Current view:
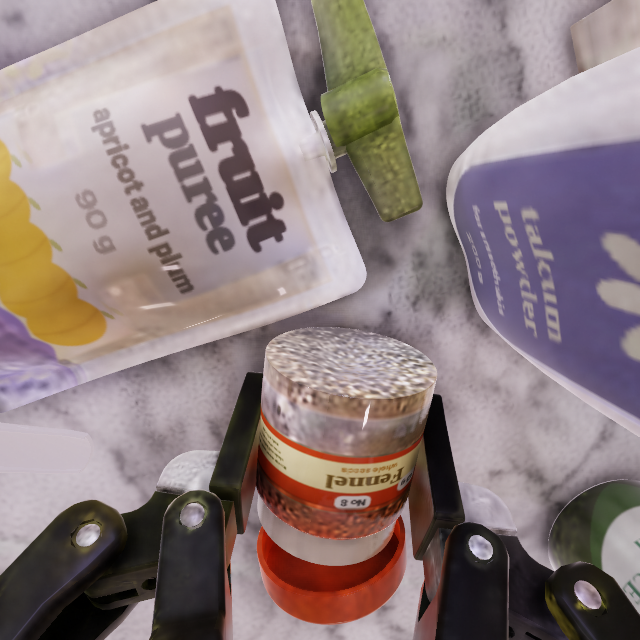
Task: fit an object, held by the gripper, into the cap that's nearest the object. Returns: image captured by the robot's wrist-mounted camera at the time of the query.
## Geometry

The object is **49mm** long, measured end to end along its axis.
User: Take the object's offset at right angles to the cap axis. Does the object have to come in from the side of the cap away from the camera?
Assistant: Yes

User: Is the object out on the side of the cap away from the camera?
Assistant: Yes

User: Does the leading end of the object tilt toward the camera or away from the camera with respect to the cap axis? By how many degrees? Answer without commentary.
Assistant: away, 4°

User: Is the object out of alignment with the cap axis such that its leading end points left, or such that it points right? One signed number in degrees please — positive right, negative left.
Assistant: -14
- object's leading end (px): (326, 505)
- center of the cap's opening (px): (330, 530)
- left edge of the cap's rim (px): (260, 541)
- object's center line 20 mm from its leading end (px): (335, 448)
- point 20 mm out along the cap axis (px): (322, 472)
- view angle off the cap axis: 48°
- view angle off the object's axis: 48°
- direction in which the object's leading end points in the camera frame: [-0.12, 0.94, 0.32]
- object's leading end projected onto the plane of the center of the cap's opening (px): (329, 528)
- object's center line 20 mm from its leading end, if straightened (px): (318, 445)
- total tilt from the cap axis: 14°
